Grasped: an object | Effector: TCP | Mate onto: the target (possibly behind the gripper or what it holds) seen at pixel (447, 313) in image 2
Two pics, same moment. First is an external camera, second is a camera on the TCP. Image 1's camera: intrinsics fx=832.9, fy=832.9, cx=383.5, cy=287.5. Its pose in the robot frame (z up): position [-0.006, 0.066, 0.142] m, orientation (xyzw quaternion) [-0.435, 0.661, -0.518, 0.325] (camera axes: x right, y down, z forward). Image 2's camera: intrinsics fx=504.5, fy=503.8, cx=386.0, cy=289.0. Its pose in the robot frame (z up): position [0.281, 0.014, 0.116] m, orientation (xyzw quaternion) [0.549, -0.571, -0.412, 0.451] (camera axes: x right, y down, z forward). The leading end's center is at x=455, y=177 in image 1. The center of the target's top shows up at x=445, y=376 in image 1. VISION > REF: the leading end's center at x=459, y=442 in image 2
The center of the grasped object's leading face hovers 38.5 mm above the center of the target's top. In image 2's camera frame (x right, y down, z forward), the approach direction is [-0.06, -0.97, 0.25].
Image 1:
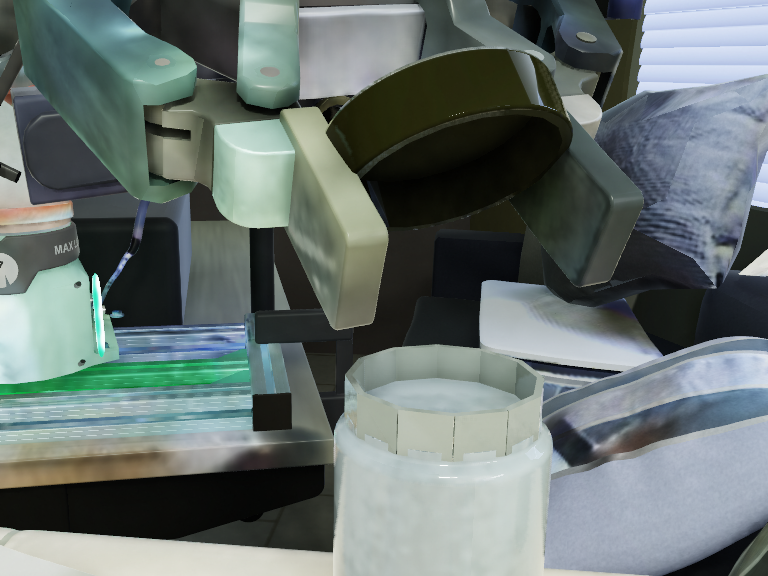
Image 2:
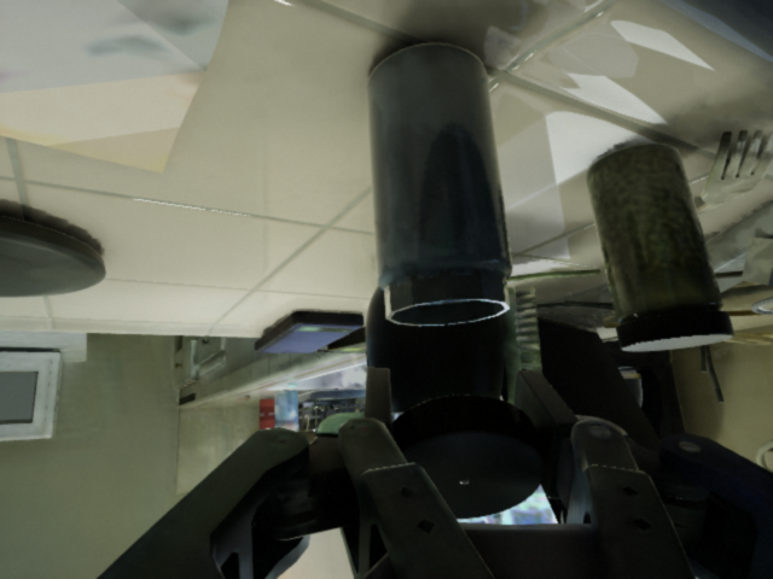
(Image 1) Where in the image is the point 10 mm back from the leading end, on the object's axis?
x=439, y=129
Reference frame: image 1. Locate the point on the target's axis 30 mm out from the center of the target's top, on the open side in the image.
x=451, y=222
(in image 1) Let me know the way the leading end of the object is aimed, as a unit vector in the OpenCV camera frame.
[0.28, 0.91, -0.30]
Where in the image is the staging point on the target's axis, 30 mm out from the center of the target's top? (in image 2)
x=457, y=412
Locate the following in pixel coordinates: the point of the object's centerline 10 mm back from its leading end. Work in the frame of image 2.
x=463, y=473
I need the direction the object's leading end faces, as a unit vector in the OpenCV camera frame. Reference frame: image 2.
[0.00, -0.63, 0.78]
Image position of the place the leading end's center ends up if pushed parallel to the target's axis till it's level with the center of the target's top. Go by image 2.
x=447, y=314
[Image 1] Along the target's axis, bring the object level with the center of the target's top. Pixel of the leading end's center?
x=447, y=377
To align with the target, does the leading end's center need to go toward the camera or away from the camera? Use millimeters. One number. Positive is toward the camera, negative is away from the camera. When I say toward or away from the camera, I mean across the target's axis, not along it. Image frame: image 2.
0.8
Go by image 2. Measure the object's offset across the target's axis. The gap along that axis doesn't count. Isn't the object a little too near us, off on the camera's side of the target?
No
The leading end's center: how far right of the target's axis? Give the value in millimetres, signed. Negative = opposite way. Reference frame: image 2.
-0.2
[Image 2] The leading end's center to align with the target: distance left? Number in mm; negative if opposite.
-0.2
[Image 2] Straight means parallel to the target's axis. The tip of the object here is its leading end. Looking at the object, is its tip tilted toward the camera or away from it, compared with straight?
away
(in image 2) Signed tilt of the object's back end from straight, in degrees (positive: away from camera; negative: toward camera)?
-37°
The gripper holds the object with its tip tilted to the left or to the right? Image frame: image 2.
The tip is tilted to the left.
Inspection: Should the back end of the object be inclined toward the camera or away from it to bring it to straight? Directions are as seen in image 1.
The back end should be inclined 32° toward the camera.
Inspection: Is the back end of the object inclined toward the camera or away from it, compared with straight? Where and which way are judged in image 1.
The back end is inclined 32° away from the camera.
